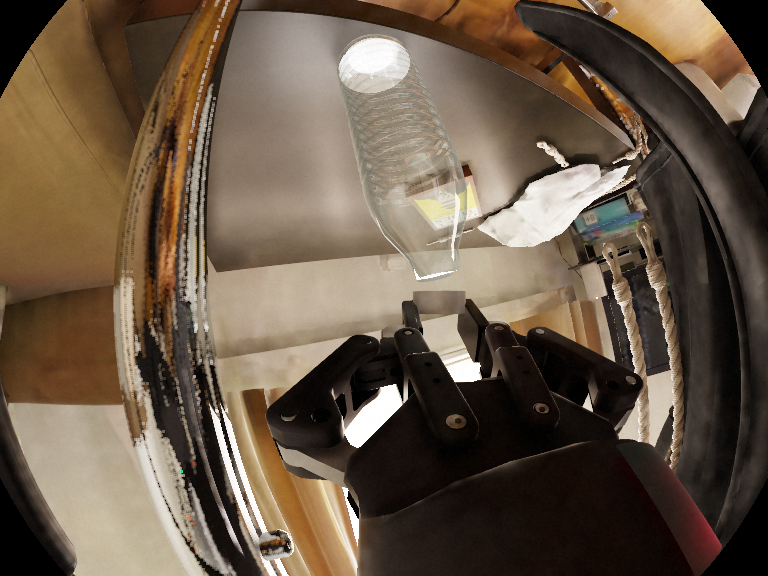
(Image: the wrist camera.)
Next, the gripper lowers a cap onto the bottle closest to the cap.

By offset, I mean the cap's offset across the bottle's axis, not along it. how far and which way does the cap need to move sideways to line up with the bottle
2.2 mm right
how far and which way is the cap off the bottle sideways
2.2 mm left
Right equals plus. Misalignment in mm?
-2.2 mm
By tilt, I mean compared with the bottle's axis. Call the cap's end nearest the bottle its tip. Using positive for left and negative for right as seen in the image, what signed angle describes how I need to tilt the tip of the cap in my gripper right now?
13.9°
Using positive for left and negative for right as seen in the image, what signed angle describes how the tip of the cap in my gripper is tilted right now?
-13.9°
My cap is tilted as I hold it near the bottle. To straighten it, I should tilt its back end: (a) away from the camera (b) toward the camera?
b
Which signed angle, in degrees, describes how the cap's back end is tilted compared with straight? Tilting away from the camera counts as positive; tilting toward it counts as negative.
+5.4°
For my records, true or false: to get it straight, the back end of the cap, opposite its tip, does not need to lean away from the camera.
True
